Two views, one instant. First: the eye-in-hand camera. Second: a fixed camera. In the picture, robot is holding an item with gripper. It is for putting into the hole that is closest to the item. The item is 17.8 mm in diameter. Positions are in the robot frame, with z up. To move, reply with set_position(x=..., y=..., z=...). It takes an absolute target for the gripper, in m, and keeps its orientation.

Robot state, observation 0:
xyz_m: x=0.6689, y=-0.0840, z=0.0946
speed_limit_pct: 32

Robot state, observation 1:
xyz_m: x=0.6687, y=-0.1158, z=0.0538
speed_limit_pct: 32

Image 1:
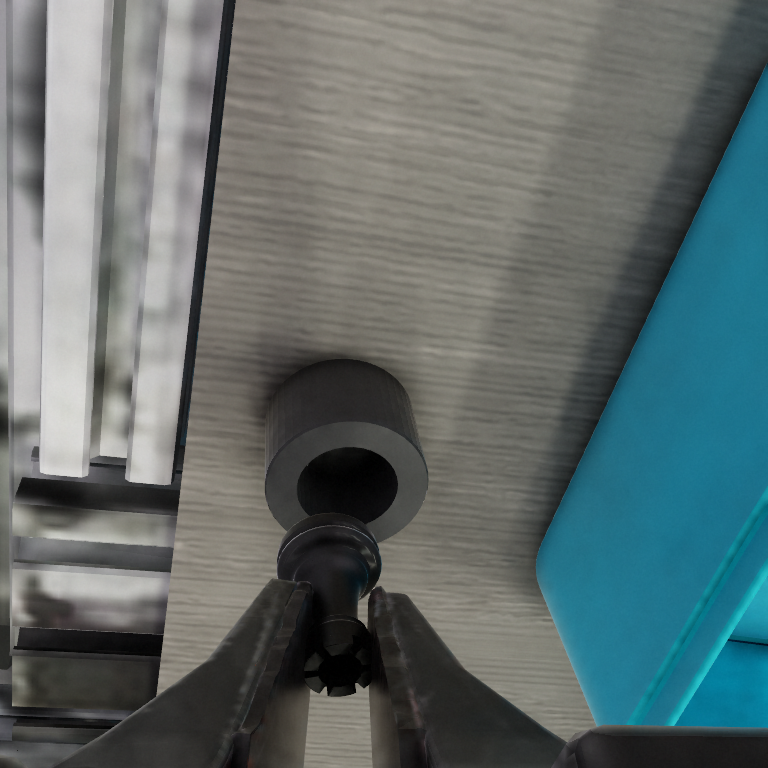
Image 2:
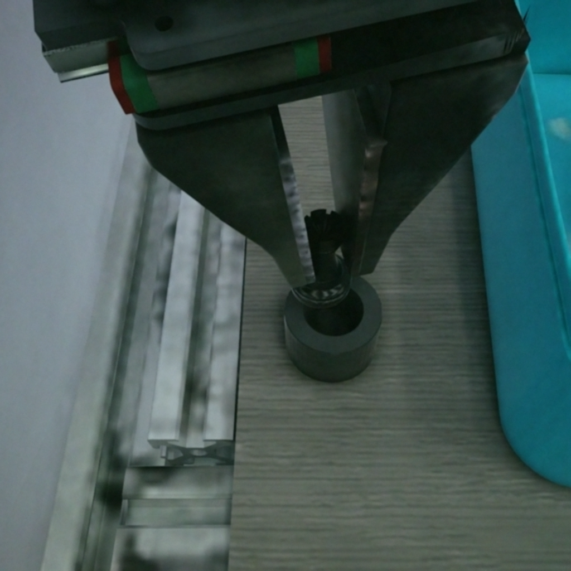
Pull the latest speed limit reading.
32%
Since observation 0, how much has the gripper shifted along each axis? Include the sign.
x=-0.0002, y=-0.0318, z=-0.0408
